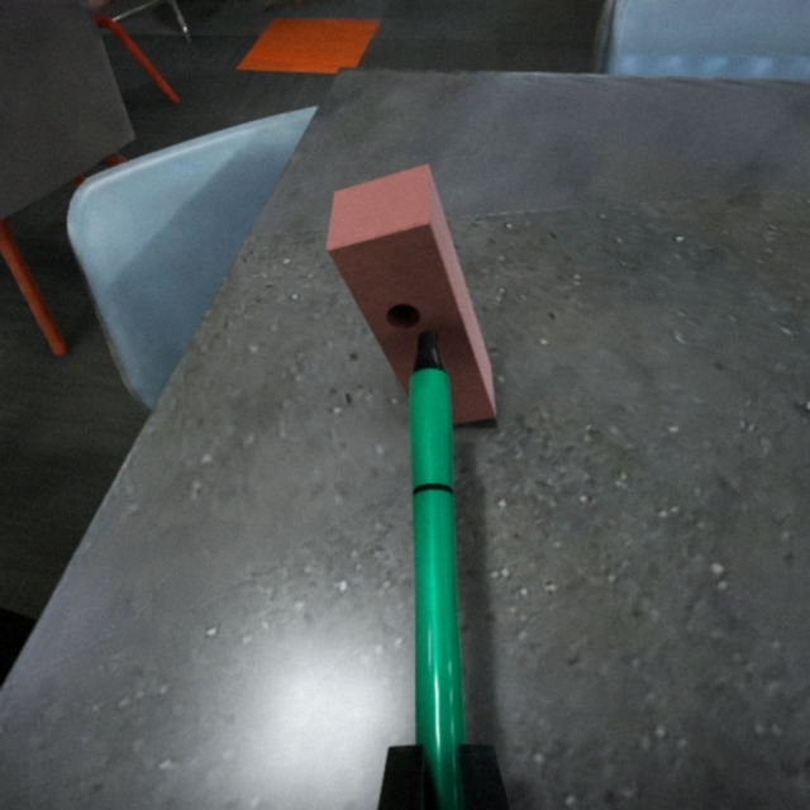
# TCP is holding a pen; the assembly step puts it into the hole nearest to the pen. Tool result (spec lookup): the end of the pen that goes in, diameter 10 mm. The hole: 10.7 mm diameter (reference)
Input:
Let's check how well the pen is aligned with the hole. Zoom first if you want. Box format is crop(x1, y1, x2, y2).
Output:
crop(300, 260, 500, 460)
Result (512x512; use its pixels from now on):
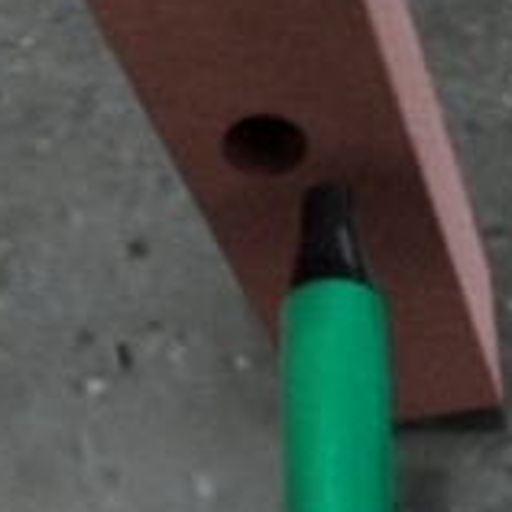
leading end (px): (327, 195)
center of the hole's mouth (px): (264, 146)
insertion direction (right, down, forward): [0.01, -0.82, 0.58]
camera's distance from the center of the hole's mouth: 17.0 cm
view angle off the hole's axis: 45°
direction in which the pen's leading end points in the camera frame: [0.00, -0.83, 0.56]
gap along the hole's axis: 5.4 mm
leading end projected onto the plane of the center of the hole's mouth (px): (327, 163)
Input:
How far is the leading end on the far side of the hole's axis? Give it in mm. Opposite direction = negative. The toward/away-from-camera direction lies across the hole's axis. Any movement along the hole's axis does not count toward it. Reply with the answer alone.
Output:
2.9
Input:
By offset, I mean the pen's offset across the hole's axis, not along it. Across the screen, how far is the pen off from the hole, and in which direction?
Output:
7.7 mm to the right
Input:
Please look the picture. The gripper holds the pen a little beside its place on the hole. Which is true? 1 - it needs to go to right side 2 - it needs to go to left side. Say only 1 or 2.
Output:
2
